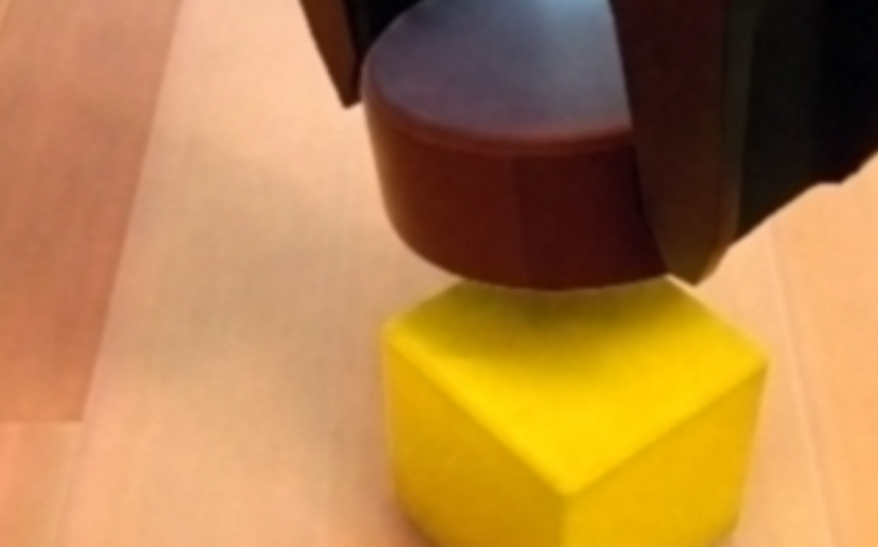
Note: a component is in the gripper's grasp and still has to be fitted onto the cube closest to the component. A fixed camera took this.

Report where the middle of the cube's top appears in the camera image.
[573, 338]
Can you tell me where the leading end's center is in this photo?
[586, 182]
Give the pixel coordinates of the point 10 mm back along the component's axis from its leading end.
[577, 96]
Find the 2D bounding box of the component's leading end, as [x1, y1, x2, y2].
[388, 85, 792, 300]
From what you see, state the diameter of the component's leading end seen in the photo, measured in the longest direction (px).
407
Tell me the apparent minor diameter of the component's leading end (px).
211
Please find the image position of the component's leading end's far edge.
[595, 85]
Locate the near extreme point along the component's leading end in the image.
[575, 300]
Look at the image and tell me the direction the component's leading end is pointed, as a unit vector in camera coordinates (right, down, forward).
[0.14, 0.77, 0.62]
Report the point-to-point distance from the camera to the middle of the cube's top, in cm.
15.8 cm
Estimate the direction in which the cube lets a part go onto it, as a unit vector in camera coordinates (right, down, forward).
[0.01, 0.69, 0.73]
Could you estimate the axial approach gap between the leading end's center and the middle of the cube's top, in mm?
10.4
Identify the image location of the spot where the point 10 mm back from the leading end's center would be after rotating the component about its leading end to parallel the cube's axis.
[590, 103]
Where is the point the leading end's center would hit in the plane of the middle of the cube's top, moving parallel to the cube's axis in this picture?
[582, 257]
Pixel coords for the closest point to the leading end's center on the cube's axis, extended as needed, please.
[577, 263]
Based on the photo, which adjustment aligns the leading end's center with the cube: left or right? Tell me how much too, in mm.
0.4 mm left
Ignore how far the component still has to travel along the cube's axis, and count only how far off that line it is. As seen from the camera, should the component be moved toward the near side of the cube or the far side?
near
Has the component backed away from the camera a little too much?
Yes
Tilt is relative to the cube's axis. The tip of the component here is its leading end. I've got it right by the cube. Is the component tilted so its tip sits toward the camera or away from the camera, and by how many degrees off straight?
Tip toward the camera, 7°
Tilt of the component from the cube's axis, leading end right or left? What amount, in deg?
8° right
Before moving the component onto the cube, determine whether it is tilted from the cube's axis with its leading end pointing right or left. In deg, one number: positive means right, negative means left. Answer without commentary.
8
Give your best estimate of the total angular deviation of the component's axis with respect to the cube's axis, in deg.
11
